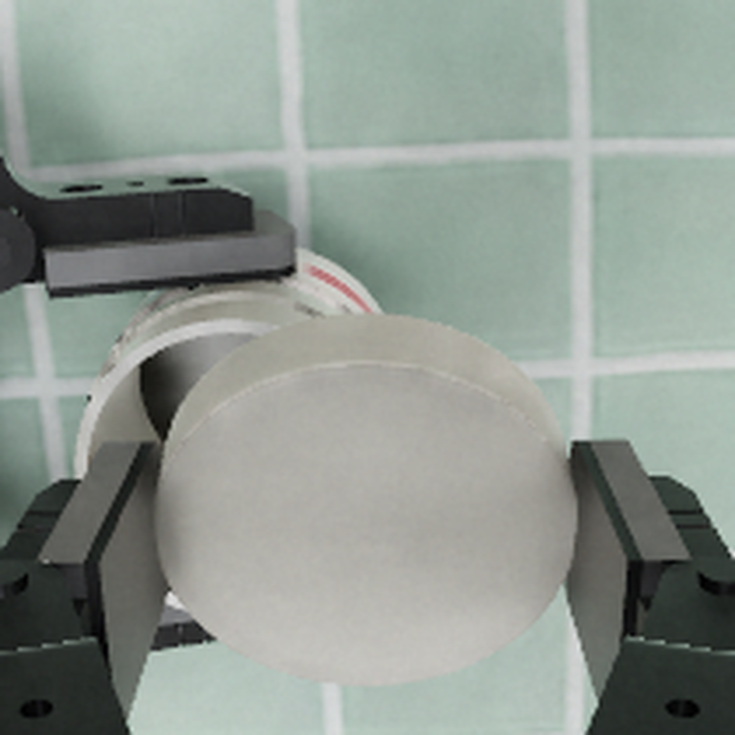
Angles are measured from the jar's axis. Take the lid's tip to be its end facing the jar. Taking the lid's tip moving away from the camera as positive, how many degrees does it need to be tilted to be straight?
15.3°
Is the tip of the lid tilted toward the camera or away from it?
toward
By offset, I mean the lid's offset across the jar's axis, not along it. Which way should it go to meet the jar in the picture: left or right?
Left
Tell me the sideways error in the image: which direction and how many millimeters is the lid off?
Right, 17 mm
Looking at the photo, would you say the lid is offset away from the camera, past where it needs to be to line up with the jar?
No
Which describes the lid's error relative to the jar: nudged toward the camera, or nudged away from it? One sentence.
It's nudged toward the camera.
